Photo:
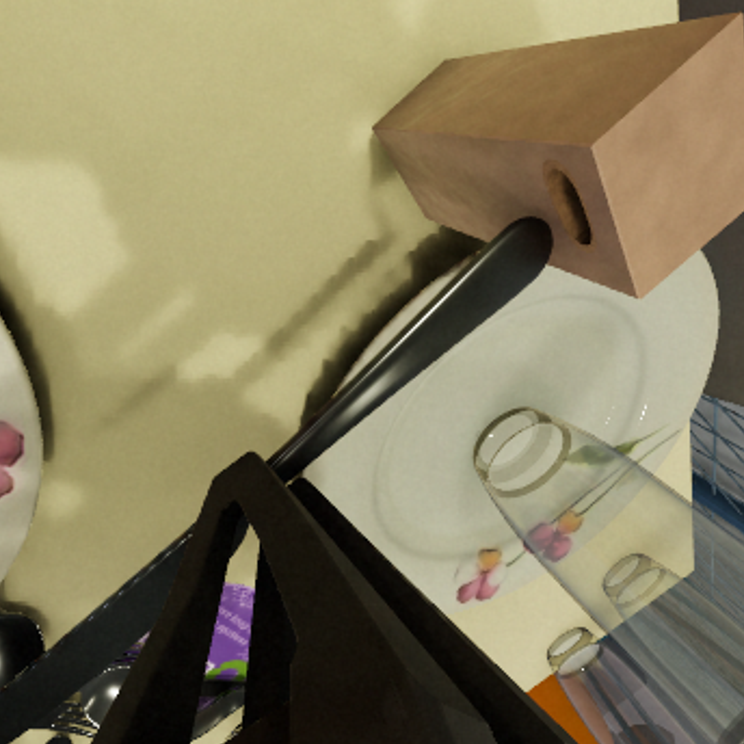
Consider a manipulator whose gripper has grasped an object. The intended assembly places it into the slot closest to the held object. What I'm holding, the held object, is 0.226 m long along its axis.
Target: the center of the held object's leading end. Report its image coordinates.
x=549, y=228
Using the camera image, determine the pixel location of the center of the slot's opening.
x=569, y=209
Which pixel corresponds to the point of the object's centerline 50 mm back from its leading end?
x=413, y=352
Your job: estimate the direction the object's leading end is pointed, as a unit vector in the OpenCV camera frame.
[0.74, -0.67, 0.00]
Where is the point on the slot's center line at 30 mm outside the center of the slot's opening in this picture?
x=475, y=291
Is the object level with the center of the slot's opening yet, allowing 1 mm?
Yes
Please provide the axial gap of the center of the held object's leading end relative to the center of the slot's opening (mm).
0 mm
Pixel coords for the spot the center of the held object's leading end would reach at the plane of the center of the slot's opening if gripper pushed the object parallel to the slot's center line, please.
x=550, y=227
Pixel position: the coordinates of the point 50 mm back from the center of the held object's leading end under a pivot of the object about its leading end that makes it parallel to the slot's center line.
x=410, y=350
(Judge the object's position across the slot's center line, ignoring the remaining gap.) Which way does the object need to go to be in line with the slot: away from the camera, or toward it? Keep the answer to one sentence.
It needs to go toward the camera.
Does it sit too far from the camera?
Yes.
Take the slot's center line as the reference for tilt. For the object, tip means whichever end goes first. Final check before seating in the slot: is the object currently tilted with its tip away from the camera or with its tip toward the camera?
It is tilted with its tip 3° away from the camera.
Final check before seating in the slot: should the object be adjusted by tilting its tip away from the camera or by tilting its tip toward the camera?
It should be adjusted by tilting its tip 3° toward the camera.
